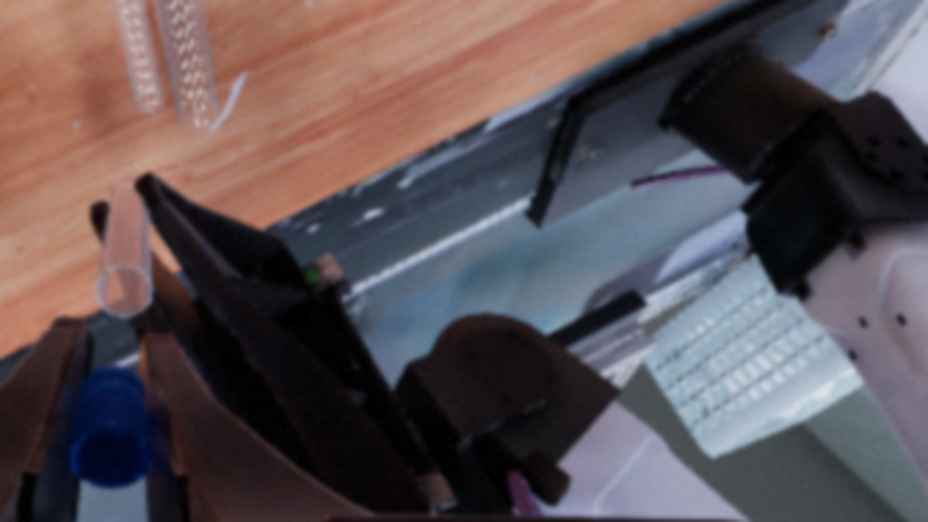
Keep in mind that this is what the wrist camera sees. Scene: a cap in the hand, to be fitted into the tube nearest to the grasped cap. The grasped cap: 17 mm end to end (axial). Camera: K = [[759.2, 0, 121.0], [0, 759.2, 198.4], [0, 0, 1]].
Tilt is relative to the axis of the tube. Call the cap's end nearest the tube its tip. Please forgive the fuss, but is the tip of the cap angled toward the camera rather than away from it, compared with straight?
Yes
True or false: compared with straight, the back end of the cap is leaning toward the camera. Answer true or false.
false
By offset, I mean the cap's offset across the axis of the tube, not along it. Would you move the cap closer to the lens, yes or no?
Yes
